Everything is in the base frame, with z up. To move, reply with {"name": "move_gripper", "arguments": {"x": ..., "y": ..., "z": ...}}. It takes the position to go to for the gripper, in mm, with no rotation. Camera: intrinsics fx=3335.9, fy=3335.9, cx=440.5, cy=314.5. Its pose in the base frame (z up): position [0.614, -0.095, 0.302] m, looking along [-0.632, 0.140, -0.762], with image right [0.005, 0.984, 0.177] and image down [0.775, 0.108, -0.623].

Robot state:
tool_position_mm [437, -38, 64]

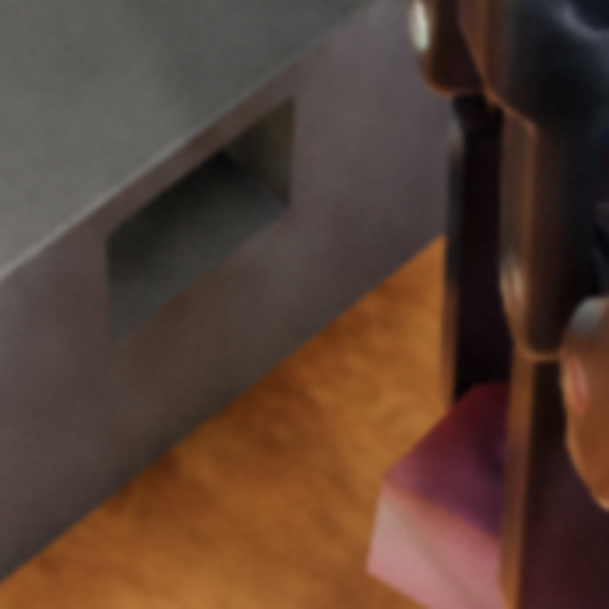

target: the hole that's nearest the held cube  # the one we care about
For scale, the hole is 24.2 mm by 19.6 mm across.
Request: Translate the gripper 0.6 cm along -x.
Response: {"name": "move_gripper", "arguments": {"x": 431, "y": -38, "z": 64}}

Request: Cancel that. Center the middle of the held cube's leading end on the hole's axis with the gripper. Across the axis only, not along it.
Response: {"name": "move_gripper", "arguments": {"x": 436, "y": -37, "z": 62}}
